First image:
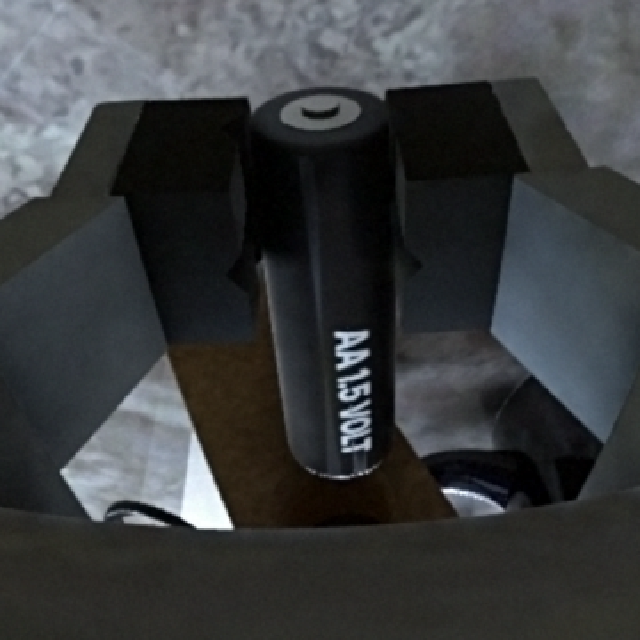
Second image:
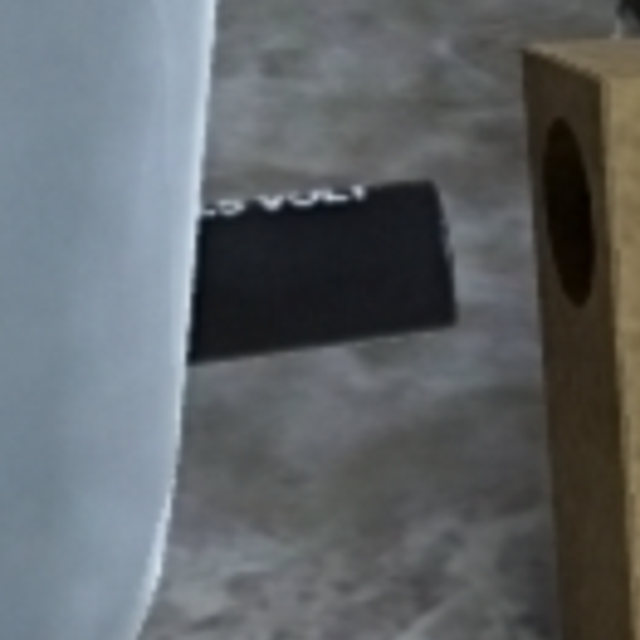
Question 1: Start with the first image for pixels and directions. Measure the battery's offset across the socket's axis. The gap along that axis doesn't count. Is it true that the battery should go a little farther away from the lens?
No

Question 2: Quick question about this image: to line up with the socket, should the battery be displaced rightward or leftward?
It should be displaced leftward.

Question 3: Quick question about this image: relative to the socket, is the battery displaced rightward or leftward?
It's displaced rightward.

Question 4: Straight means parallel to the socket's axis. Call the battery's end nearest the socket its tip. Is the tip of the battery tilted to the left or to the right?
The tip is tilted to the left.

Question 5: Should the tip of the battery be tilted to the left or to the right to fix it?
The tip should be tilted to the right.

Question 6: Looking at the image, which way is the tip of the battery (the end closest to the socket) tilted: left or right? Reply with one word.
left

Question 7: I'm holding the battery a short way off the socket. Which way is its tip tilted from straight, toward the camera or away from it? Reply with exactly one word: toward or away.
toward

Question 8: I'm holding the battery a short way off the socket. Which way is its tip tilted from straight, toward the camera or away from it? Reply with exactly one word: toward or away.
toward
